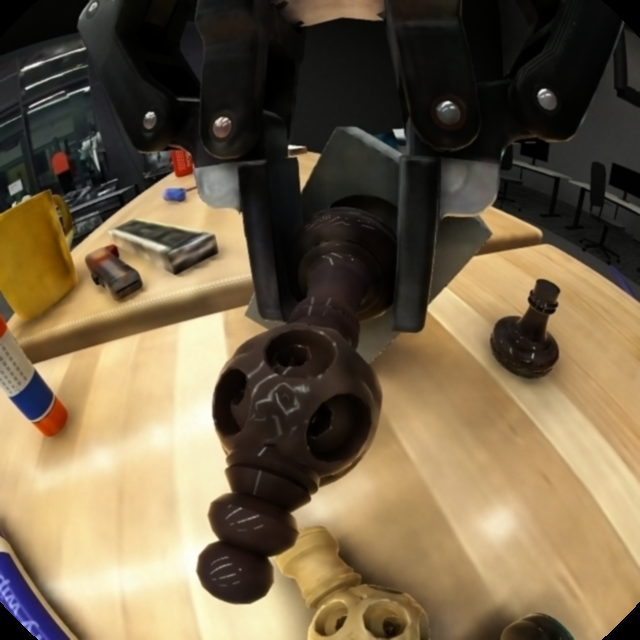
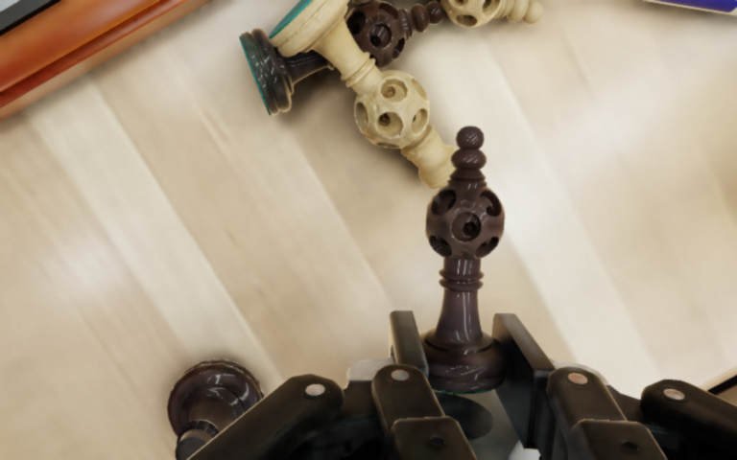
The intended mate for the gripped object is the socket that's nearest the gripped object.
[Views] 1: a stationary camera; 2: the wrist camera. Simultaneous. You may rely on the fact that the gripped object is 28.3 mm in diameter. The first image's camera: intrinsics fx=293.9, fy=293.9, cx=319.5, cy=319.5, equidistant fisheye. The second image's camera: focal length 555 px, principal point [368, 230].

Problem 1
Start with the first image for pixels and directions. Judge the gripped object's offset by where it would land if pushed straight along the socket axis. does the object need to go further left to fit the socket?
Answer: no
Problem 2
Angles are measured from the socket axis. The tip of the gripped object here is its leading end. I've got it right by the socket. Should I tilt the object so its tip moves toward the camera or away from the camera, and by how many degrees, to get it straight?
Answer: Tip toward the camera, 2°
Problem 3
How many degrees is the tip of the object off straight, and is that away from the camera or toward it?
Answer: 2°, away from the camera
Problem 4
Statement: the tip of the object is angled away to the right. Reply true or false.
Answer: false
